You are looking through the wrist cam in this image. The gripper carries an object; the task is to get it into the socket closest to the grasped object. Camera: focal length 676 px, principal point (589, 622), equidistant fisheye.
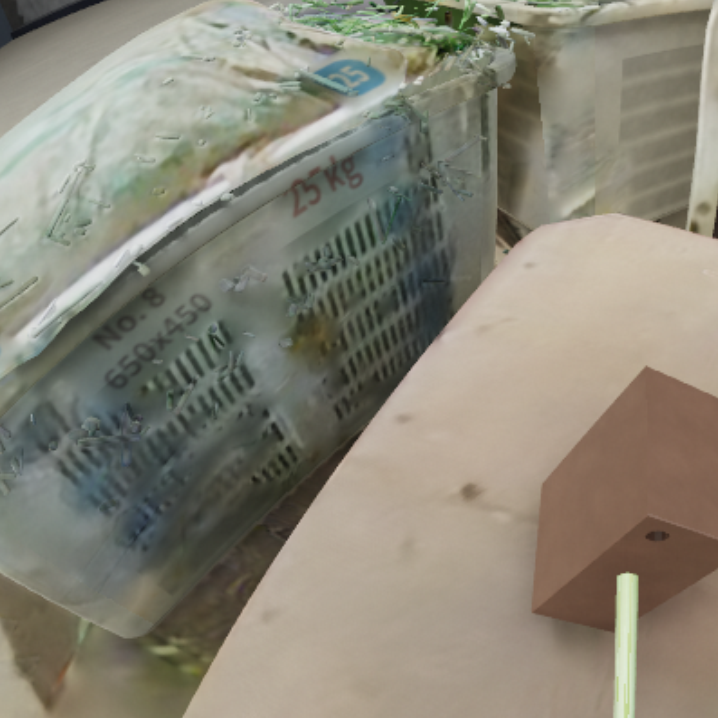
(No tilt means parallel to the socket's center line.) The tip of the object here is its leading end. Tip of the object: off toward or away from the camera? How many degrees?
Toward, 7°
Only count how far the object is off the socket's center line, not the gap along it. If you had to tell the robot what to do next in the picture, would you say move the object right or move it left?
I'd say move it right.
